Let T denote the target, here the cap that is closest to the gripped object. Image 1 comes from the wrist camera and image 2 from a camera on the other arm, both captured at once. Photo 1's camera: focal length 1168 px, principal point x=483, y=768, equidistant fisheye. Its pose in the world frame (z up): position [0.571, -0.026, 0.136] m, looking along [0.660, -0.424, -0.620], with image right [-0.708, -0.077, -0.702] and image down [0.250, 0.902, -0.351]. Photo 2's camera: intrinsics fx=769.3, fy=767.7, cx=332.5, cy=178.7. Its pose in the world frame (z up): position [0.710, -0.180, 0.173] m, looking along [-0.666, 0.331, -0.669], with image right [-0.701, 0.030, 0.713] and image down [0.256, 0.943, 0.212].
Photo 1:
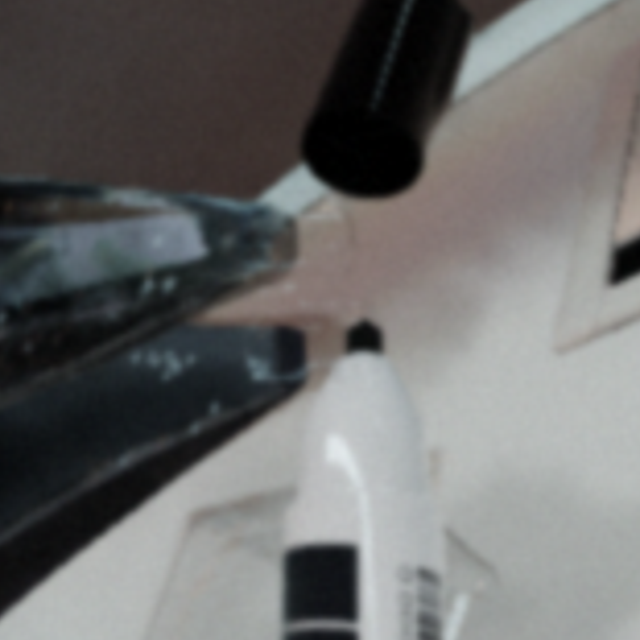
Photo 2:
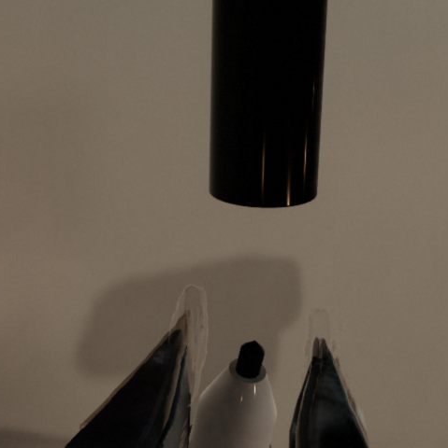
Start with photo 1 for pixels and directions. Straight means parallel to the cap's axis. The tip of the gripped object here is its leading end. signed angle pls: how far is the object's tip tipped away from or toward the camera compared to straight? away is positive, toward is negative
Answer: -7°

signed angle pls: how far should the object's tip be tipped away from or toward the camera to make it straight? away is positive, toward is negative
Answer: +7°

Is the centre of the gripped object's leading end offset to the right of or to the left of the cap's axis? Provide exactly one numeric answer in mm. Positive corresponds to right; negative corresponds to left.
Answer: 6.0

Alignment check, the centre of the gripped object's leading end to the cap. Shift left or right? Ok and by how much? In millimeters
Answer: 6.0 mm left

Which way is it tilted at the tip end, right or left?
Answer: left
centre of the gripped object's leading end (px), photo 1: x=364, y=318
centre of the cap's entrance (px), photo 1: x=361, y=155
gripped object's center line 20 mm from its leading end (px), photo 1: x=363, y=489
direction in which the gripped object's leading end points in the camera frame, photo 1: [-0.03, -0.99, 0.16]
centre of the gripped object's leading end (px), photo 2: x=255, y=340
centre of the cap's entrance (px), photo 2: x=263, y=192
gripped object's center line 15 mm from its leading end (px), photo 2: x=236, y=412
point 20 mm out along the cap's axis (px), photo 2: x=258, y=323
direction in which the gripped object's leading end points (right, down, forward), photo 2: [0.24, -0.88, -0.42]
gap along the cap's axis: 25.8 mm
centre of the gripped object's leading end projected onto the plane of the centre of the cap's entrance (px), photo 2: x=260, y=181
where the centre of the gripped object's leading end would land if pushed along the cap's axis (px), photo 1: x=411, y=163
